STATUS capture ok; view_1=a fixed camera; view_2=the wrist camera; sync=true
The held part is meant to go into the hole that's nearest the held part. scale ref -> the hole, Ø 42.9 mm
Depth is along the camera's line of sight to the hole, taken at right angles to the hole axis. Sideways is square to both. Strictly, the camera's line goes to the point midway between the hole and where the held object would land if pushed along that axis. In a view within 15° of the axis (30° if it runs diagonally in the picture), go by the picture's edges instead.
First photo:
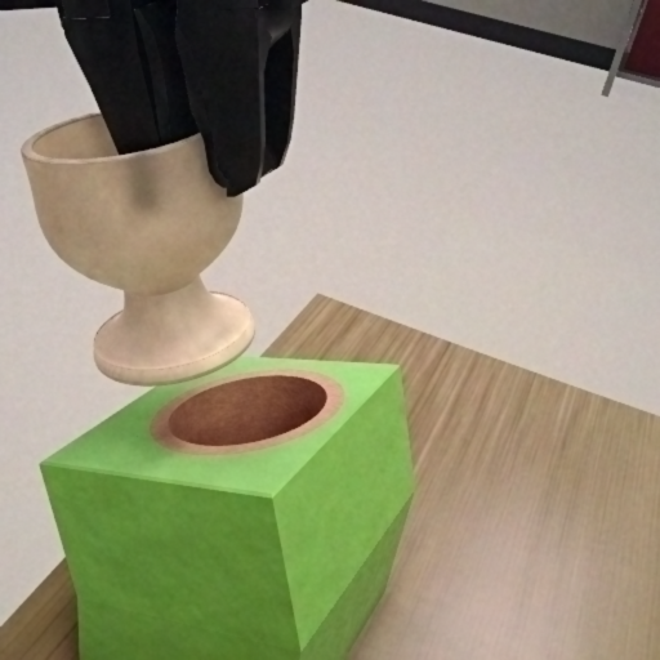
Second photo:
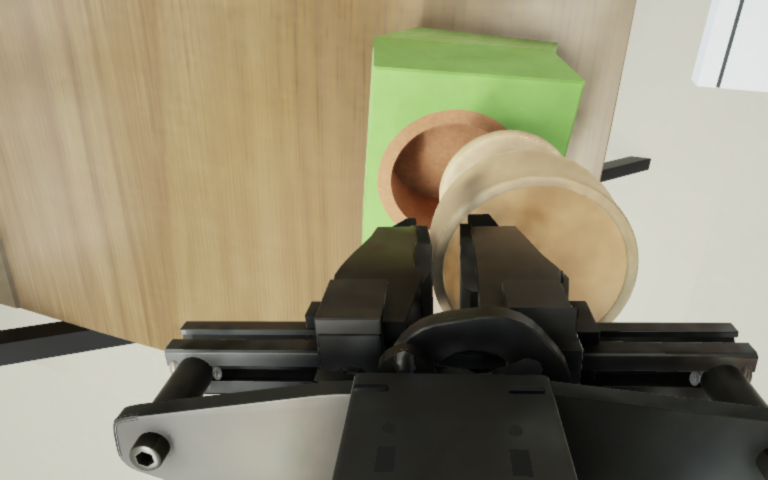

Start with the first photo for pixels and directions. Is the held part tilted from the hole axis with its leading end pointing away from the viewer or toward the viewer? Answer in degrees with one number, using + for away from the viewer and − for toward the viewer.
10.5
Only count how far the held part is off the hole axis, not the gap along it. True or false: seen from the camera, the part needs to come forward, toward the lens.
True
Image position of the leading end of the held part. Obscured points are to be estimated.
(176, 341)
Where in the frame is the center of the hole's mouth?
(247, 407)
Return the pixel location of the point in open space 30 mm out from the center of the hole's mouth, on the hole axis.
(227, 301)
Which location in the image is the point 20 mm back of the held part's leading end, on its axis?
(159, 273)
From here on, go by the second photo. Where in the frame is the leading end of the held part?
(504, 194)
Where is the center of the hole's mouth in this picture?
(451, 180)
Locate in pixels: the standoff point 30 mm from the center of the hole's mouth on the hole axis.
(462, 223)
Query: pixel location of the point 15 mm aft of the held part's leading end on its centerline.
(510, 210)
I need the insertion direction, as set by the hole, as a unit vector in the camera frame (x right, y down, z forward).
[-0.02, -0.53, 0.84]
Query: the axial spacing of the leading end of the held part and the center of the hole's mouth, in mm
21.0 mm
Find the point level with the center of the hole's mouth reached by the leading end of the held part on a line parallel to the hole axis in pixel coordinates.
(492, 166)
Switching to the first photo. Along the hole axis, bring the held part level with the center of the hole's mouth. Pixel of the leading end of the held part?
(191, 414)
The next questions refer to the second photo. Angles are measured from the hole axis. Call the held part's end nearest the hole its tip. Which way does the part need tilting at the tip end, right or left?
Left
